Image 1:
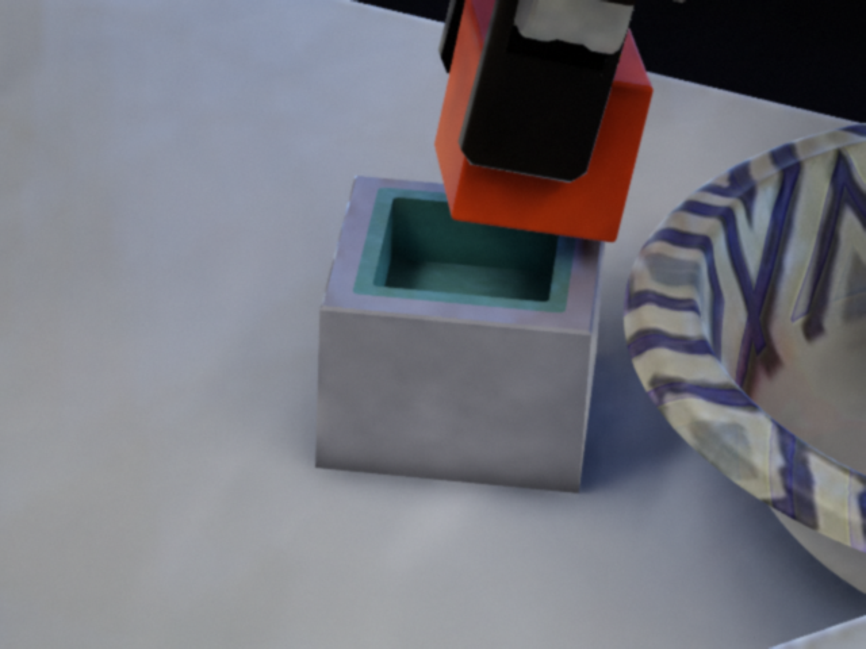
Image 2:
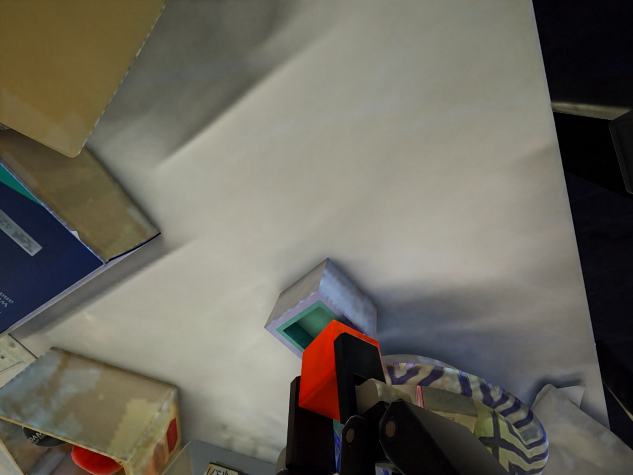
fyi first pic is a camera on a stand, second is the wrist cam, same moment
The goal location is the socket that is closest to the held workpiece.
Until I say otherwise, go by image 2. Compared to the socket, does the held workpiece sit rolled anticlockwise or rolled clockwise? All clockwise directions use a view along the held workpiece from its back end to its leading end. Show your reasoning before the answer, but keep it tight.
Across its leading end, its midline runs from [316, 335] to [361, 356]
Matched to the socket, that would run from [320, 332] to [357, 359]
So it's rolled about 12° anticlockwise
Answer: Anticlockwise
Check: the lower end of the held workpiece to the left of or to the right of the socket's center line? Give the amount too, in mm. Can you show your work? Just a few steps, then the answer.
Leading end at [339, 346], socket at [319, 335]
Gap along the axis ≈ 6.3 mm
Pushed straight in, it lands at [341, 337]
Its miss has a component of 22.0 px to the right
Scale that way ≈ 1.79 px/mm
Offset = 22.0 / 1.79 = 12.3 mm
Answer: 12.3 mm right
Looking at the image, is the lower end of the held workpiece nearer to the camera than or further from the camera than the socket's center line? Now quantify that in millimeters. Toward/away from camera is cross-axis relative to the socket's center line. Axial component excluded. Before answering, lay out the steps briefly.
Image 2: leading end at [339, 346], socket at [319, 335]
Image 1: leading end at [522, 194], socket at [469, 248]
Let g be the gap along the axis, d the offset away from image 2's camera, and s the offset to the right in image 2
s ≈ 12.3 mm
In image 2 it looks 2.6 mm out along the axis: 0.73 g + 0.68 d - 0.03 s = 2.6
In image 1 it looks 9.9 mm out along the axis: 0.86 g - 0.42 d + 0.29 s = 9.9
Solving: g = 6.2 mm, d = -2.3 mm
Answer: 2.3 mm nearer
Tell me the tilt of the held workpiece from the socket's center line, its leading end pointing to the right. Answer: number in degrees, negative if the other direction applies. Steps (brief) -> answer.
Leading end at [339, 346]
10 mm back along its center line: [340, 362]
If it were straight, that would be at [337, 361]
The difference has a component of 3.6 px to the right
At about 1.99 px/mm, that's 3.6 / 1.99 = 1.8 mm
Its back end leans asin(1.8 / 10) = 10° that way, so its leading end points to the left
Answer: -10
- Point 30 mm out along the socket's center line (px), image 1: [477, 96]
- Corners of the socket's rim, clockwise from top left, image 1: [393, 197], [562, 212], [548, 302], [372, 285]
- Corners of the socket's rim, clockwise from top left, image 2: [282, 330], [319, 305], [357, 340], [318, 361]
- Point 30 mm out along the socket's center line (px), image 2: [307, 382]
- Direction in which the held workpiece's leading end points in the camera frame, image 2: [0.01, -0.49, 0.87]
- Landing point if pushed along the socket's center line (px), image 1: [520, 225]
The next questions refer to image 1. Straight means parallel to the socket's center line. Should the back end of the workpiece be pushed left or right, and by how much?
Left, 9°
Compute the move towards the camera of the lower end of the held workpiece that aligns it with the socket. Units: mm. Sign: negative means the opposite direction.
8.9
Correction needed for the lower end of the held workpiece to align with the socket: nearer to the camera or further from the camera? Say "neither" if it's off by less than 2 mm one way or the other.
Nearer
